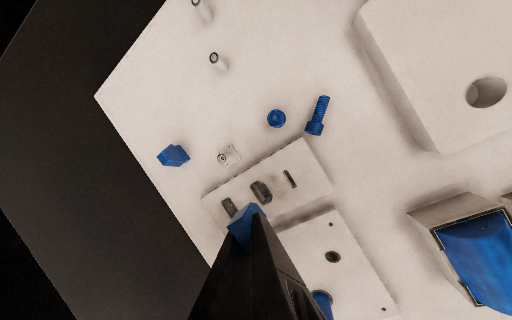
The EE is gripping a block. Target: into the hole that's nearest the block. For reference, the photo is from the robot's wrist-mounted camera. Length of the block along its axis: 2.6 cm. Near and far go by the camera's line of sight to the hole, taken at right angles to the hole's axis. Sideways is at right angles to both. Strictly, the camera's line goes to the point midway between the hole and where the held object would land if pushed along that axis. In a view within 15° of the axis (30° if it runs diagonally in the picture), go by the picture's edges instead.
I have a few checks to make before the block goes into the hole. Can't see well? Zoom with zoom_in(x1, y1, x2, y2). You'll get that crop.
zoom_in(210, 160, 310, 260)
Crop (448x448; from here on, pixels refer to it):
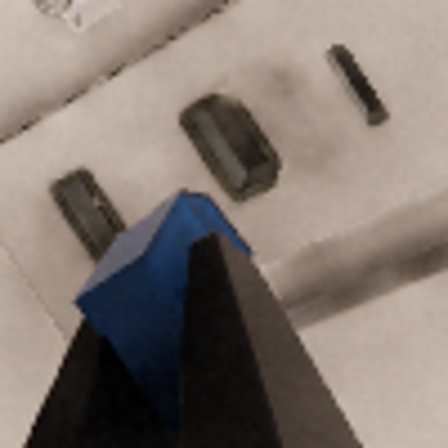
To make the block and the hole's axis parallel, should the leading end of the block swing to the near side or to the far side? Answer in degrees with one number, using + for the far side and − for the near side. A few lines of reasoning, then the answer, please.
Leading end at (209, 237)
20 mm back along its center line: (173, 318)
If it were straight, that would be at (174, 321)
The difference has a component of 2.5 px to the near side
At about 6.56 px/mm, that's 2.5 / 6.56 = 0.4 mm
Its tail end leans asin(0.4 / 20) = 1° that way, so its leading end points to the far side
So: -1
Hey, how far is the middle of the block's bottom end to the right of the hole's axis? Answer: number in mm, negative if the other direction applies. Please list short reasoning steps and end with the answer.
Leading end at (209, 237), hole at (233, 145)
Gap along the axis ≈ 31.3 mm
Pushed straight in, it lands at (245, 152)
Its miss has a component of 13.4 px right
Scale that way ≈ 5.02 px/mm
Offset = 13.4 / 5.02 = 2.7 mm
So: +2.7
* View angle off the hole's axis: 26 degrees
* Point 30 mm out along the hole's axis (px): (197, 223)
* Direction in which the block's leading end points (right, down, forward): [0.24, -0.18, 0.95]
